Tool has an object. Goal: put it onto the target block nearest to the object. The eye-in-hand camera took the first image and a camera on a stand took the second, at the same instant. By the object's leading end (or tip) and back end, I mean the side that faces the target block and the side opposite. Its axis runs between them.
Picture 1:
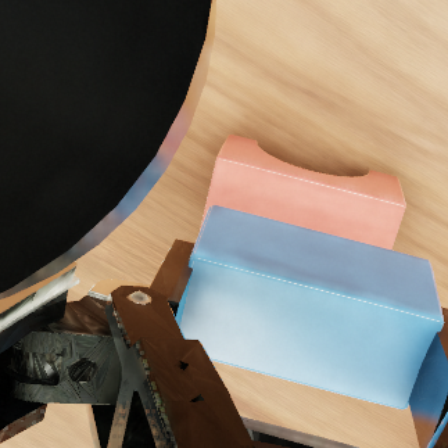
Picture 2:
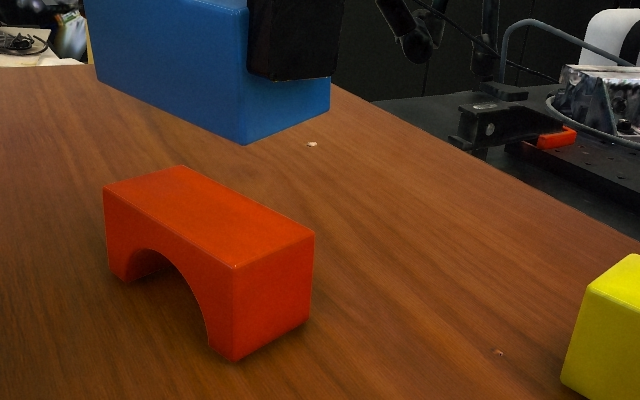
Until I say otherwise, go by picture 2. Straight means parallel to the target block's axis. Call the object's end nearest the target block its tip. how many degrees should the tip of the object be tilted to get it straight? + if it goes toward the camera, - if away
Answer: +5°
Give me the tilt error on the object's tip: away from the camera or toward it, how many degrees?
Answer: Away from the camera, 5°
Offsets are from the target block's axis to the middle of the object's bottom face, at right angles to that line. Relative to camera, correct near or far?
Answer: Far
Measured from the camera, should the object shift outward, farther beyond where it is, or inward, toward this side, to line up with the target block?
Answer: Outward
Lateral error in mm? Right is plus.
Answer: 0.8 mm
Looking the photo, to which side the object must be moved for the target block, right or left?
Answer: Left
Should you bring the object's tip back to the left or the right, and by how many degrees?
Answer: The left, 5°
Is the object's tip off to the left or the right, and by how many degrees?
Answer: The right, 5°
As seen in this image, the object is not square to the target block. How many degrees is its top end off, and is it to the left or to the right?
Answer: 5 degrees, to the left
